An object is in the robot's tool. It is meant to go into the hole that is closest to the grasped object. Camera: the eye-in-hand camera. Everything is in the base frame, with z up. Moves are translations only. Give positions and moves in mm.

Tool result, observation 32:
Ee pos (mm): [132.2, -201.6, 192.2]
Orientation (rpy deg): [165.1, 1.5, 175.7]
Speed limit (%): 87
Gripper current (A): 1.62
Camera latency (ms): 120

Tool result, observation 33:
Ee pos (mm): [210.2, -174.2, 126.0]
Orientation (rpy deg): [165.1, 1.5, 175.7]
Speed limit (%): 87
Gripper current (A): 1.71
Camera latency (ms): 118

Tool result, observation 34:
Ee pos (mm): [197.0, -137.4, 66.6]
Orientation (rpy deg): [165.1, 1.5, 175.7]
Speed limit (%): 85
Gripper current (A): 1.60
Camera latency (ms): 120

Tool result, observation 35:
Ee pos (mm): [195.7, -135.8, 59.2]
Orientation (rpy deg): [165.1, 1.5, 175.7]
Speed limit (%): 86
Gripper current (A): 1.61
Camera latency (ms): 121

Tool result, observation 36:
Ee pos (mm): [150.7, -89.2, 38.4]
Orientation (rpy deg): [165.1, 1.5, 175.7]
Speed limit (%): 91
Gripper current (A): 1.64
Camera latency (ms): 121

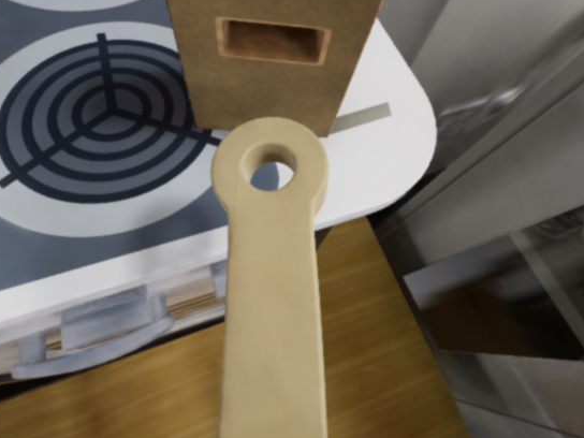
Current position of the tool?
[150.7, -89.2, 38.4]
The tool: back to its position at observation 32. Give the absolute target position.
[132.2, -201.6, 192.2]
